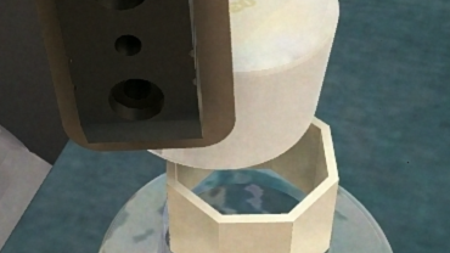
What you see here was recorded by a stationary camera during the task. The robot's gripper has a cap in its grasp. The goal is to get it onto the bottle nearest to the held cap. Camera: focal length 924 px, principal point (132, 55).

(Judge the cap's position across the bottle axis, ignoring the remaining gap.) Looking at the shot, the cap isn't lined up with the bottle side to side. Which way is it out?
Left
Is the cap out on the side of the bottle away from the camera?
Yes
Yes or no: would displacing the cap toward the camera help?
Yes
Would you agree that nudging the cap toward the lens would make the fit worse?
No
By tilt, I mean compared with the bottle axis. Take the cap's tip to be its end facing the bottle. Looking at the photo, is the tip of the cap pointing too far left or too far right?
It's pointing too far left.
